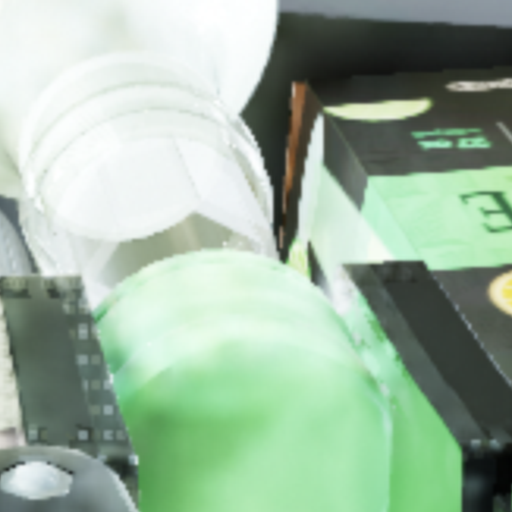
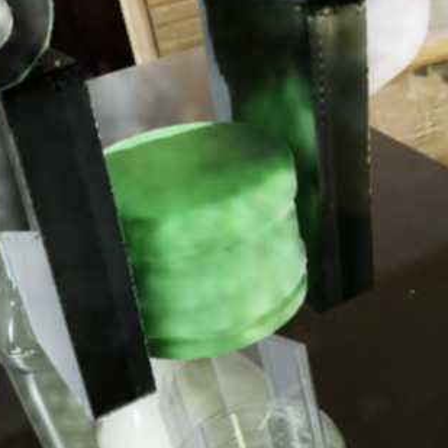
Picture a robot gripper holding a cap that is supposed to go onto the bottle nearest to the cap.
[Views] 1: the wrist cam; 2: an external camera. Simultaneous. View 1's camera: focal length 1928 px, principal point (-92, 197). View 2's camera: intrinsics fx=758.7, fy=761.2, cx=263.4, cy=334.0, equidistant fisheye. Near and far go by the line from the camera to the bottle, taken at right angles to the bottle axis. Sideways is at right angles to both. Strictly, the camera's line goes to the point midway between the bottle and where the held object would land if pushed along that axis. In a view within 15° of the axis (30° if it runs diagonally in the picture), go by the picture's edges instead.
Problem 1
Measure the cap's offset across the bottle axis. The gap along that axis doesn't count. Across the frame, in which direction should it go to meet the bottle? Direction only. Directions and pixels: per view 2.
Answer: right
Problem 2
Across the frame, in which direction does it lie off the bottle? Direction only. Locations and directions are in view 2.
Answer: left
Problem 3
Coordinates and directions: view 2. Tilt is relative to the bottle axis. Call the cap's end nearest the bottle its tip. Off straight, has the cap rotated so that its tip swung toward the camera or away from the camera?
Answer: Away from the camera
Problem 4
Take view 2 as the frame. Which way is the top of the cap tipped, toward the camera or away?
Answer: toward
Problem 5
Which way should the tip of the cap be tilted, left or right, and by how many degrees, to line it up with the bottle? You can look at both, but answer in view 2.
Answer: Right, 3.7 degrees
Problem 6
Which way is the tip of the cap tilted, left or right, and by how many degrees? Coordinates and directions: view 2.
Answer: Left, 3.7 degrees
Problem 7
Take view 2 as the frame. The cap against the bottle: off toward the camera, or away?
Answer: away
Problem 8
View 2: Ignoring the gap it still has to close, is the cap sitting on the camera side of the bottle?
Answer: No
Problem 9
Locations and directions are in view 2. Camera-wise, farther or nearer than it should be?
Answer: Farther
